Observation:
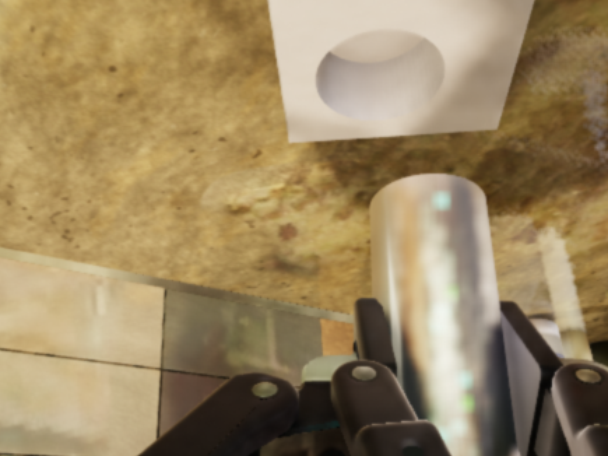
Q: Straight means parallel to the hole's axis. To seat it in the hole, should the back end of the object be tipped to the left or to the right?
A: right

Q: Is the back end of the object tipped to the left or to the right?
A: left

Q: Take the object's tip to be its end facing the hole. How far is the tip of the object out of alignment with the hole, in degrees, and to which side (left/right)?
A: 3 degrees, right

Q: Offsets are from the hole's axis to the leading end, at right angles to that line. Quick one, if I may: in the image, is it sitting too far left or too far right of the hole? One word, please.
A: right

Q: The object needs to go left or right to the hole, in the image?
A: Left

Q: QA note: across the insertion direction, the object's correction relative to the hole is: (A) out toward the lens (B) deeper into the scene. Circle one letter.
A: A

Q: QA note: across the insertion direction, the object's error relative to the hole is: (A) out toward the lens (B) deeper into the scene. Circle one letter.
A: B

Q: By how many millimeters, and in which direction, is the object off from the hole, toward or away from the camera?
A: 15.9 mm away from the camera
